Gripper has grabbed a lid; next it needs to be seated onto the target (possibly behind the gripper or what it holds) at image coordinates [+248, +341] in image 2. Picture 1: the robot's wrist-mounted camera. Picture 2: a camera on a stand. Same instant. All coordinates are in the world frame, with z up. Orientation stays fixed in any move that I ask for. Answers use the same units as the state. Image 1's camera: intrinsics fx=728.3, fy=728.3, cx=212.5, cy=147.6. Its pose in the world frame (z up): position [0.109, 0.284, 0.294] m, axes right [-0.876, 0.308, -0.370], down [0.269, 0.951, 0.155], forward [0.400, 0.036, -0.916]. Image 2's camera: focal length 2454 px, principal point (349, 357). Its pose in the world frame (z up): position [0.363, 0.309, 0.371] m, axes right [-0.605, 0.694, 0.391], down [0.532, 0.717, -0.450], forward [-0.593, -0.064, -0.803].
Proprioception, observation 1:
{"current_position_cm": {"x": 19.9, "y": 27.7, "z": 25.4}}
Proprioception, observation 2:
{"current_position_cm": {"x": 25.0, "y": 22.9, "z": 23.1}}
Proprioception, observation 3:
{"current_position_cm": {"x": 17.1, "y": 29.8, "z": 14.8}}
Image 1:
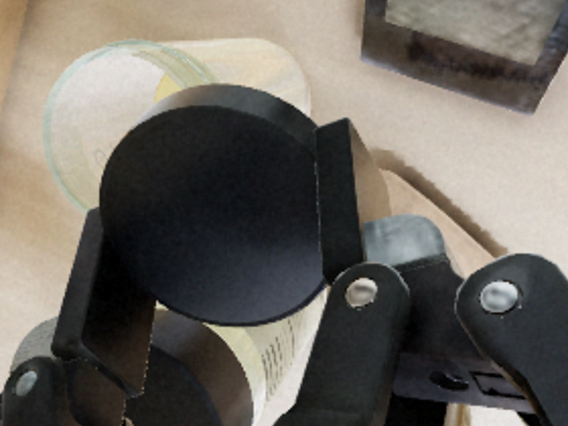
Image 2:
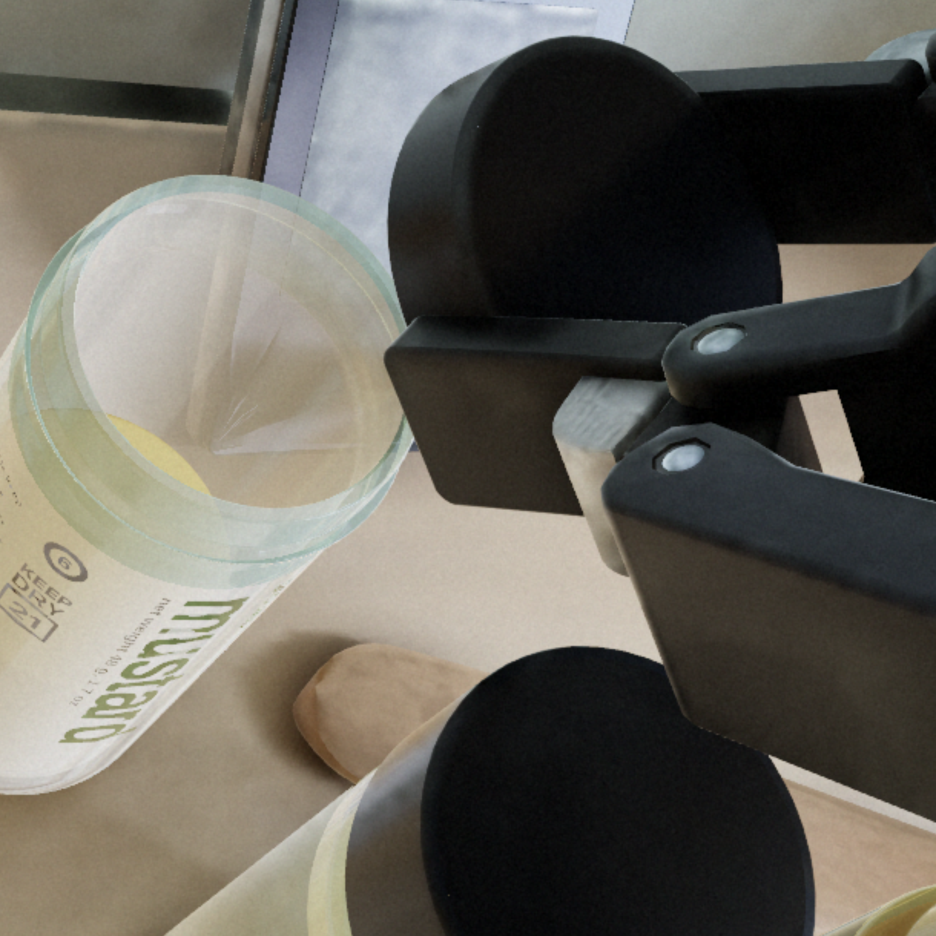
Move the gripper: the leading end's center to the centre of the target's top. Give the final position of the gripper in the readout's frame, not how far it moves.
{"x": 20.1, "y": 27.9, "z": 13.4}
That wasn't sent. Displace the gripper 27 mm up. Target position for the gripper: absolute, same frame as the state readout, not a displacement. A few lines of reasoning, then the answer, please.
Now at {"x": 17.1, "y": 29.8, "z": 14.8}
Move by {"x": 0.0, "y": 0.0, "z": 2.7}
x: 17.1 + 0.0 = 17.1
y: 29.8 + 0.0 = 29.8
z: 14.8 + 2.7 = 17.5
Final answer: {"x": 17.1, "y": 29.8, "z": 17.5}
